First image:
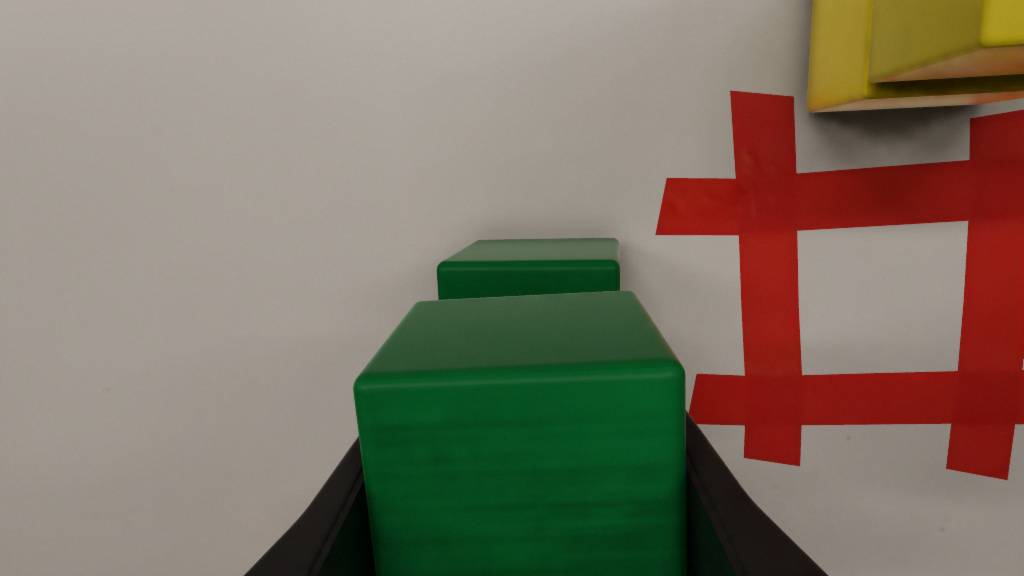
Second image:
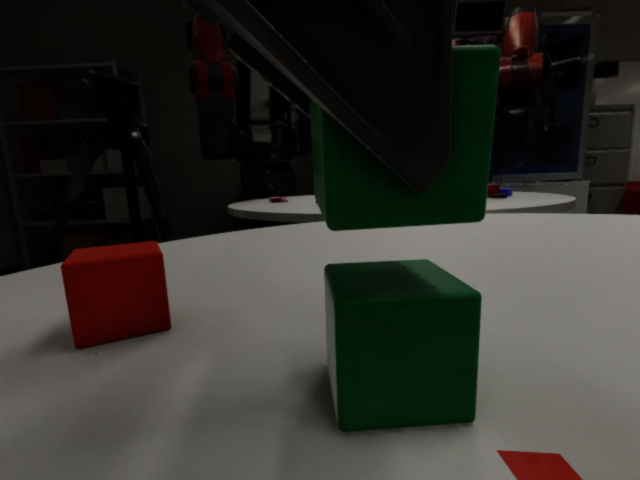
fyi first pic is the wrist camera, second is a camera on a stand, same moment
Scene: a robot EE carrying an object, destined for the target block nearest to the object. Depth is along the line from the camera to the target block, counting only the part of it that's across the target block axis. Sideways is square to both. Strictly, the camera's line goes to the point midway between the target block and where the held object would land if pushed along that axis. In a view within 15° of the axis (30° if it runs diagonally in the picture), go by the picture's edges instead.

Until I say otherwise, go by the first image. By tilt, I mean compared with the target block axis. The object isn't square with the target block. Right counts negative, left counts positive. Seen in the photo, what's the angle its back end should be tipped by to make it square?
7.3°
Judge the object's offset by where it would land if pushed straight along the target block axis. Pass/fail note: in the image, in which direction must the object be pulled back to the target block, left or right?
Left
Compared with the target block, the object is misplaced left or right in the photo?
Right
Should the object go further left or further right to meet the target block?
left
